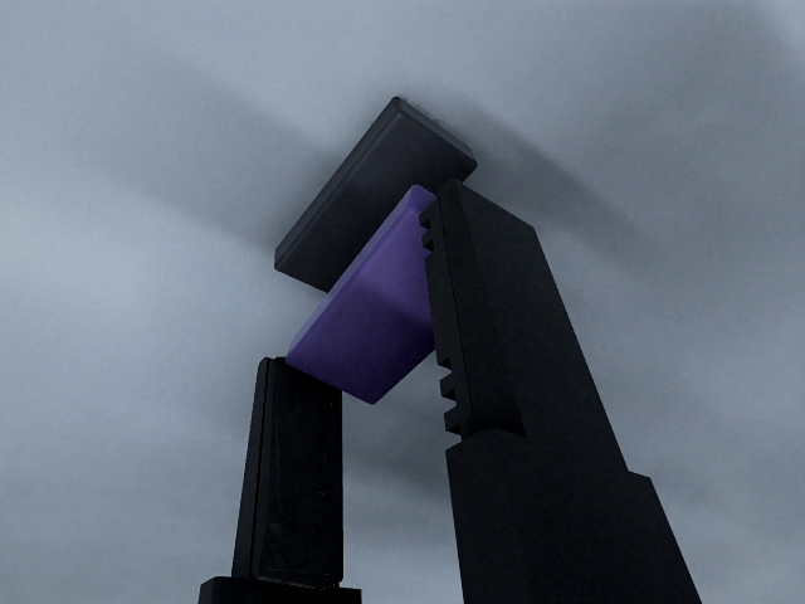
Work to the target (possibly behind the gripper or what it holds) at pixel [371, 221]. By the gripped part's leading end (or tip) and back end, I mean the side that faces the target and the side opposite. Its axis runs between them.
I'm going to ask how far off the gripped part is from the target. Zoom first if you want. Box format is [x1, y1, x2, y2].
[210, 0, 630, 420]
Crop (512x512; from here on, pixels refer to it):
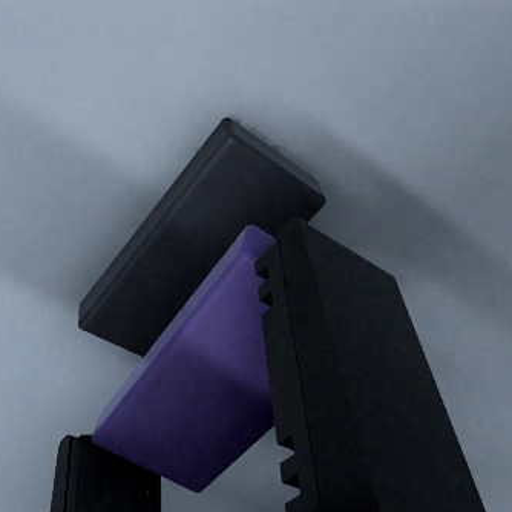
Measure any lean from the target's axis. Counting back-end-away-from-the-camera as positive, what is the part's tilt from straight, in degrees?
-2.9 degrees
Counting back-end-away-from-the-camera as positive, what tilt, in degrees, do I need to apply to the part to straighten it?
2.9 degrees
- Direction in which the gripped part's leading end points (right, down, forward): [0.12, -0.68, 0.72]
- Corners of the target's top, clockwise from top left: [230, 131], [331, 202], [170, 373], [74, 330]
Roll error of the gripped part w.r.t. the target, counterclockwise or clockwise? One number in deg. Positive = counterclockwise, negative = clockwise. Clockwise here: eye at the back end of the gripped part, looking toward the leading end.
5.7
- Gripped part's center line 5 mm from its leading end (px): [219, 386]
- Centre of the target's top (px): [196, 269]
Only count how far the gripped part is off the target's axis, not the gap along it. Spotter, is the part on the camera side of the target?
No
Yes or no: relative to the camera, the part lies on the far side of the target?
Yes
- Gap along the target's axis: 21.0 mm
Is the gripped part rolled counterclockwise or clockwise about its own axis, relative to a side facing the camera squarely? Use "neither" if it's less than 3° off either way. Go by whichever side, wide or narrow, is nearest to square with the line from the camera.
Clockwise
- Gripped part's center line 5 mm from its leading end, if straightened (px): [228, 386]
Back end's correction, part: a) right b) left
a
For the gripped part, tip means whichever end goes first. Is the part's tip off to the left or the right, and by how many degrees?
The right, 13.8°
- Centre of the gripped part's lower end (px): [223, 361]
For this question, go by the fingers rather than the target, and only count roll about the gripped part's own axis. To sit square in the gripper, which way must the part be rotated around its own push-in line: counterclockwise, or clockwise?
It must be rotated clockwise, by 5.9 degrees.
